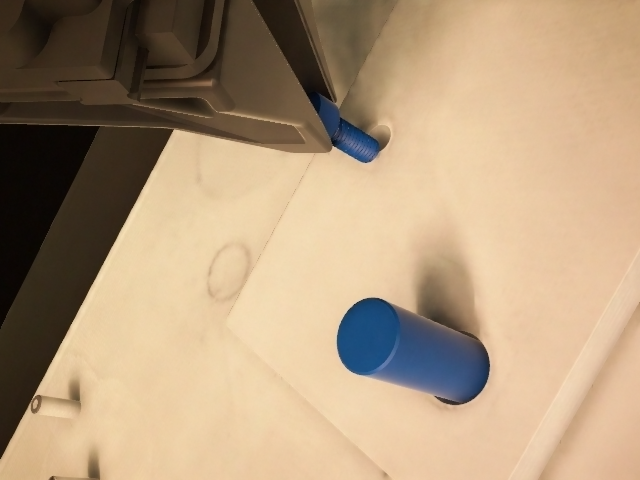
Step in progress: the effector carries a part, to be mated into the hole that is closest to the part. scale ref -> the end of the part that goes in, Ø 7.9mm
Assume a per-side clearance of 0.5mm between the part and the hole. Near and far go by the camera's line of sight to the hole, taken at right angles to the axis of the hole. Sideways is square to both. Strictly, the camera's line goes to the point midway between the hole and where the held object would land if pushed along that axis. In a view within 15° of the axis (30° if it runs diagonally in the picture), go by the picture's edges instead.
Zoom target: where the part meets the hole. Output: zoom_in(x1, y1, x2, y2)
zoom_in(290, 90, 410, 210)
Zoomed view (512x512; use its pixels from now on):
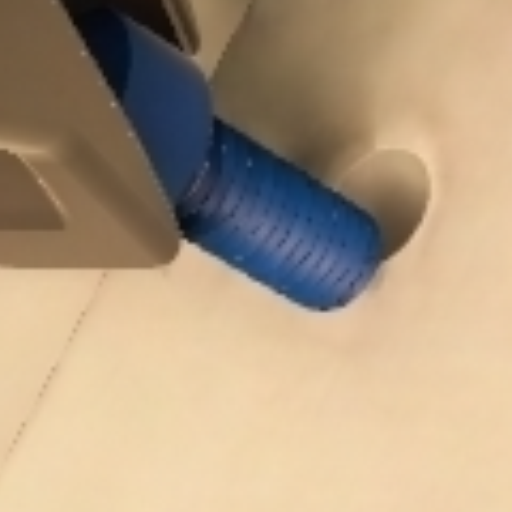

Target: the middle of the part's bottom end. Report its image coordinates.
x=336, y=260

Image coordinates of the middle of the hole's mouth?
x=375, y=207

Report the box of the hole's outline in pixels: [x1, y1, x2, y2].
[323, 148, 427, 265]

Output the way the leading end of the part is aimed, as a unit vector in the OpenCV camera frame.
[0.67, 0.28, 0.68]

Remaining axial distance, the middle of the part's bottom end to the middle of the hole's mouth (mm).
2 mm

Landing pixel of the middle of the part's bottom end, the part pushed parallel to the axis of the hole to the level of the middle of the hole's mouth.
x=349, y=270

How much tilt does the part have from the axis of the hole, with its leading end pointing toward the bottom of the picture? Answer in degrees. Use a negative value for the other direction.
-2.6

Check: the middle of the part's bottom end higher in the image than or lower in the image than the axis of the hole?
Lower

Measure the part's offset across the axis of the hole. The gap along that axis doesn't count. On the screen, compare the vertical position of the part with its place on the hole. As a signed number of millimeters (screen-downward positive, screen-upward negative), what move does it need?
-5 mm
